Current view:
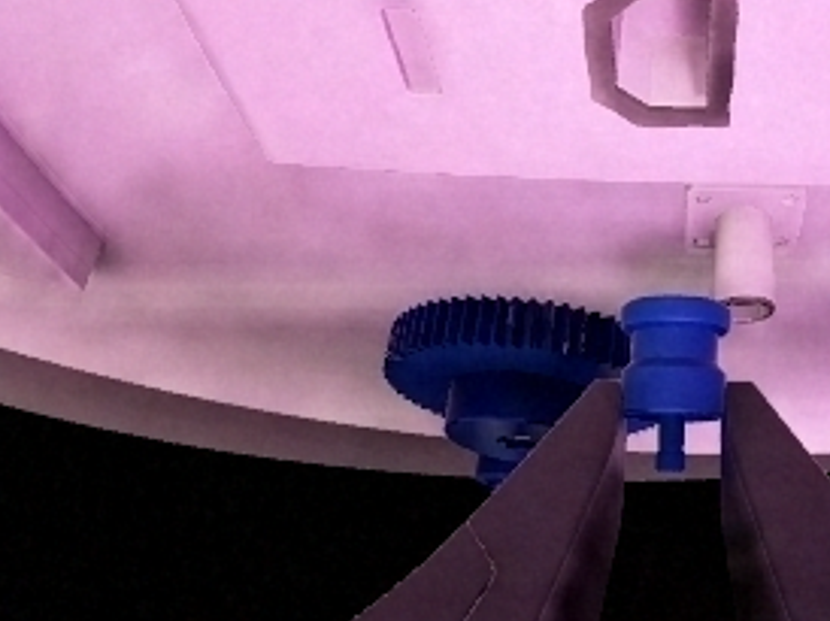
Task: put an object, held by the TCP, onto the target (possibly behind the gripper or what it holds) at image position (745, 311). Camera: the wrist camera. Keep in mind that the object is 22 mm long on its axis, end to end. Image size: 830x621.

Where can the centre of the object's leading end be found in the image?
(675, 307)

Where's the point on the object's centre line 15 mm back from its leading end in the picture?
(671, 417)

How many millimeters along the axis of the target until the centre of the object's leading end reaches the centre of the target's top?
2 mm

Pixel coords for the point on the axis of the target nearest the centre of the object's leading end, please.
(745, 325)

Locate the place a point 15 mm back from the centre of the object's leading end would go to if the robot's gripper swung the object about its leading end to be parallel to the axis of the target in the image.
(672, 412)

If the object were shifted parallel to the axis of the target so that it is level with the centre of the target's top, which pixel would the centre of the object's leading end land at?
(676, 293)

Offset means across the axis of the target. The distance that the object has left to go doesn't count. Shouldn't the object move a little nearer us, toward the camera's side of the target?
No

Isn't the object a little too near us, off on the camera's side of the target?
Yes

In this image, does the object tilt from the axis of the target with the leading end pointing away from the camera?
No

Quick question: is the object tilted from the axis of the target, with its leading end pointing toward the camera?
Yes

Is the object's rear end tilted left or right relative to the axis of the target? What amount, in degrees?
0°

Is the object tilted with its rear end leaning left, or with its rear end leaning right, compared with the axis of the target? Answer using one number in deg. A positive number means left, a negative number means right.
0

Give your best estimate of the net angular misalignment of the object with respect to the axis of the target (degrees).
10°
